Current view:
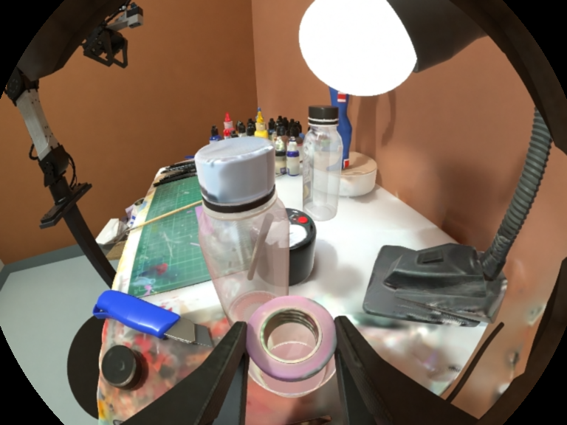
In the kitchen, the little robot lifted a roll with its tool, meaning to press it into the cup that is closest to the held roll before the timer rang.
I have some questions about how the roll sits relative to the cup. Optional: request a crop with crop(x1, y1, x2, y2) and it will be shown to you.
crop(190, 245, 370, 425)
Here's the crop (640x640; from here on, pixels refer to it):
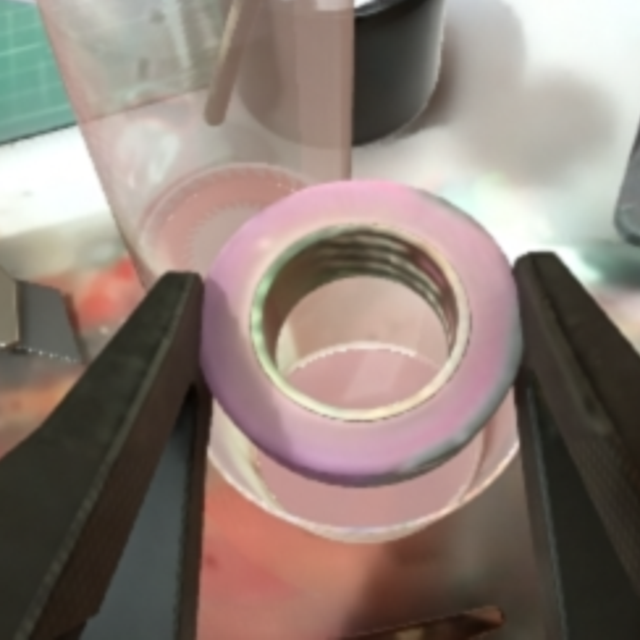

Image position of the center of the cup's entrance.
x=361, y=365

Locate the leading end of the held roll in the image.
x=362, y=351

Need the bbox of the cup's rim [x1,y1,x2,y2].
[190, 223, 533, 525]

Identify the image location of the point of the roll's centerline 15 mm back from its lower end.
x=360, y=322

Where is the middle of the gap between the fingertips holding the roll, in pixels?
x=359, y=293

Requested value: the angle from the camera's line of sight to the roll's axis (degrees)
16°

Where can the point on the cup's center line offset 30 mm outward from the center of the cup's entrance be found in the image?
x=358, y=287

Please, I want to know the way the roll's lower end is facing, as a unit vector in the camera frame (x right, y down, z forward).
[0.04, 0.78, 0.62]

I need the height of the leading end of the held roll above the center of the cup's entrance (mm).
5.6 mm

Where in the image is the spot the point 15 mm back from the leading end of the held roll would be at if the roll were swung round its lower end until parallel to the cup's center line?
x=360, y=314

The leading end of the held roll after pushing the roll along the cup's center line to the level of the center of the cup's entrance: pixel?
x=362, y=363

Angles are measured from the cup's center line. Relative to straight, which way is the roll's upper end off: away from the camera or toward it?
Its upper end is off toward the camera.

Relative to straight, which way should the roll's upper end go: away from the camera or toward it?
Its upper end should go away from the camera.
